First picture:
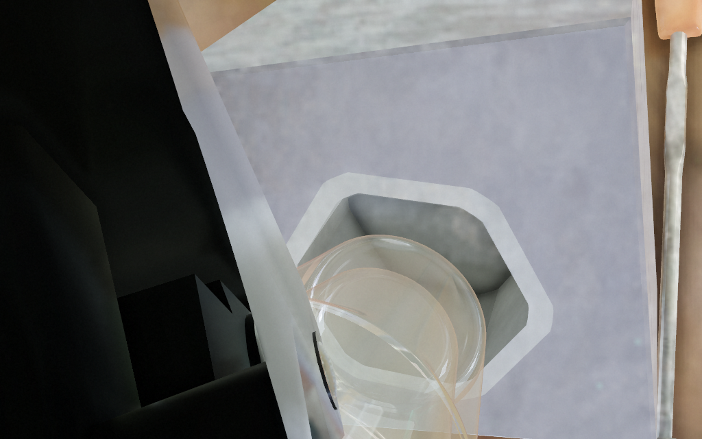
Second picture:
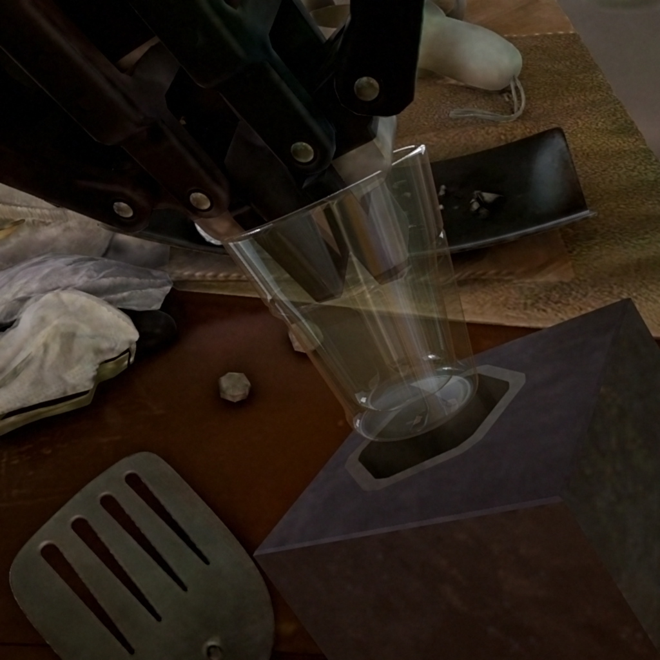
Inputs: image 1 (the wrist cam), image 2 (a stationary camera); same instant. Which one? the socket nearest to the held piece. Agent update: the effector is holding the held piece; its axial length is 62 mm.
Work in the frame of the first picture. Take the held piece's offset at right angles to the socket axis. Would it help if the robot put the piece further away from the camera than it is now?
No
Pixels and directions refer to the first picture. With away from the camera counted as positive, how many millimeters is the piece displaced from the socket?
3.0 mm
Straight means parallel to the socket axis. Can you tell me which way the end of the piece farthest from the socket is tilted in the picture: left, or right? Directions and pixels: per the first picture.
Left
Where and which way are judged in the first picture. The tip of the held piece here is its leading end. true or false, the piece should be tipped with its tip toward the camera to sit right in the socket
true
